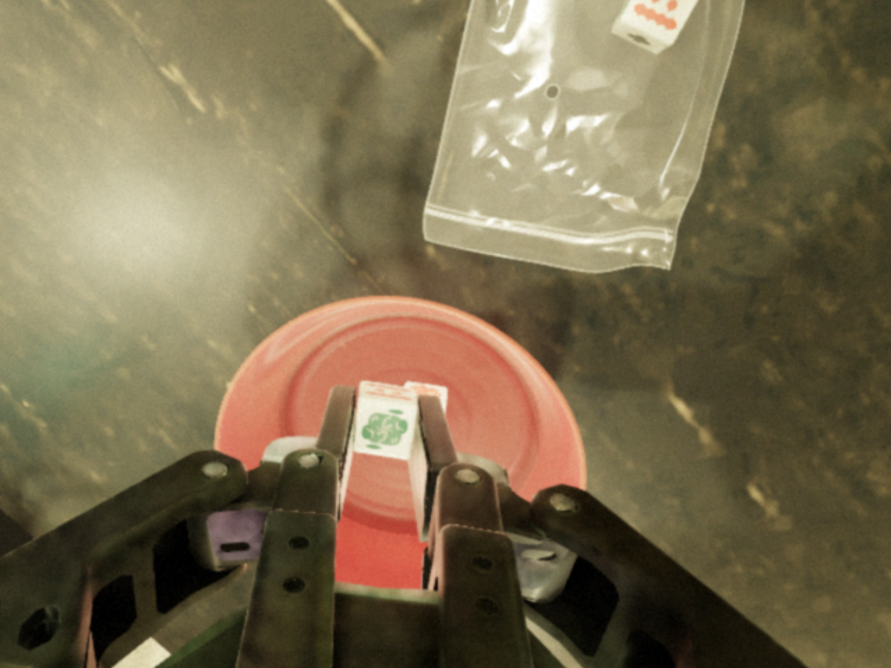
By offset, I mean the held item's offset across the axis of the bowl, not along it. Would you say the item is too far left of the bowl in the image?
Yes
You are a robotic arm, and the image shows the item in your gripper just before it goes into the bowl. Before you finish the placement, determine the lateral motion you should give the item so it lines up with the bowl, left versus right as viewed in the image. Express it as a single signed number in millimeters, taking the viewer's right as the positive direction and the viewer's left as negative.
+7.9 mm
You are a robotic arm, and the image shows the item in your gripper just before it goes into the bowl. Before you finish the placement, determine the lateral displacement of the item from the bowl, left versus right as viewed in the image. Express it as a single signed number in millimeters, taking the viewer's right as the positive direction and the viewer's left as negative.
-7.9 mm
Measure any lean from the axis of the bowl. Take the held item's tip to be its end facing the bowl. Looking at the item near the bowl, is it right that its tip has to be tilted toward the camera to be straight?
Yes
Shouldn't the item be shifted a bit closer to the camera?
No
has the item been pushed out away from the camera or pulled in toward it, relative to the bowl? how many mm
pulled in toward the camera, 27.4 mm
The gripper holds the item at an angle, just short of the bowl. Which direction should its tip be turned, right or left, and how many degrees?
Right, 7 degrees
